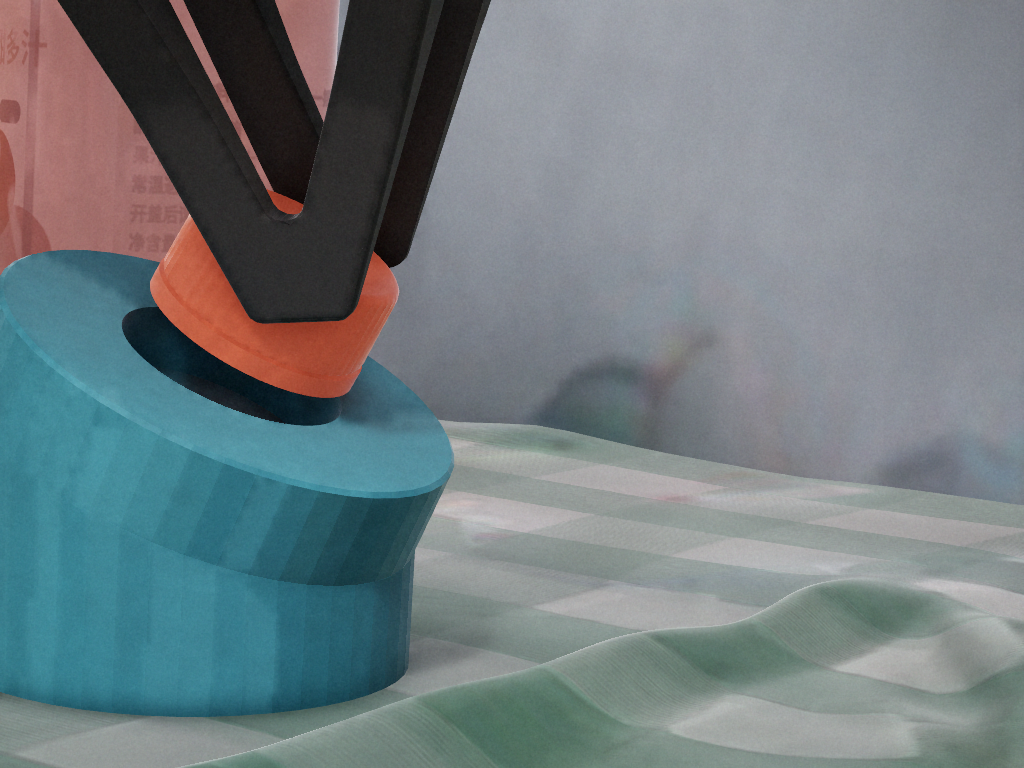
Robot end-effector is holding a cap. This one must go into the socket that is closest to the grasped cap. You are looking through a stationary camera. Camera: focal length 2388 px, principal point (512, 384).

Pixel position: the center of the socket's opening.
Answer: (233, 364)
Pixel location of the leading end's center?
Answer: (252, 332)
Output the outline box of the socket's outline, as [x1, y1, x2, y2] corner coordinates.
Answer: [122, 307, 341, 425]
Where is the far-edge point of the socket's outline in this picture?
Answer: (248, 330)
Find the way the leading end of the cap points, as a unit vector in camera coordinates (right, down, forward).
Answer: [-0.49, 0.82, 0.30]
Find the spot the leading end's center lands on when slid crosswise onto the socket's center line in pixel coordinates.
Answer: (242, 342)
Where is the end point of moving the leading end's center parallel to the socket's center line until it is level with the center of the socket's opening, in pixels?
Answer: (242, 354)
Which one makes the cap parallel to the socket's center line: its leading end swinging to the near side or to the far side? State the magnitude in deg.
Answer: near side, 1 degree
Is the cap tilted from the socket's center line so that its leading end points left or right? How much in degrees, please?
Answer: left, 5 degrees
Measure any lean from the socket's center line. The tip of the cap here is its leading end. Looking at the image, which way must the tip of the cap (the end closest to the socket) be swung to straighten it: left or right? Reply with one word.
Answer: right
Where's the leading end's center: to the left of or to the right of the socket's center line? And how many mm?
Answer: right, 0.7 mm
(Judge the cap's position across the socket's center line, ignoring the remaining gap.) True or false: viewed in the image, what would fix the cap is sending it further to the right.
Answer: False
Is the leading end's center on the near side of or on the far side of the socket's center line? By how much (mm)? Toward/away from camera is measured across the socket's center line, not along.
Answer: far side, 6.0 mm
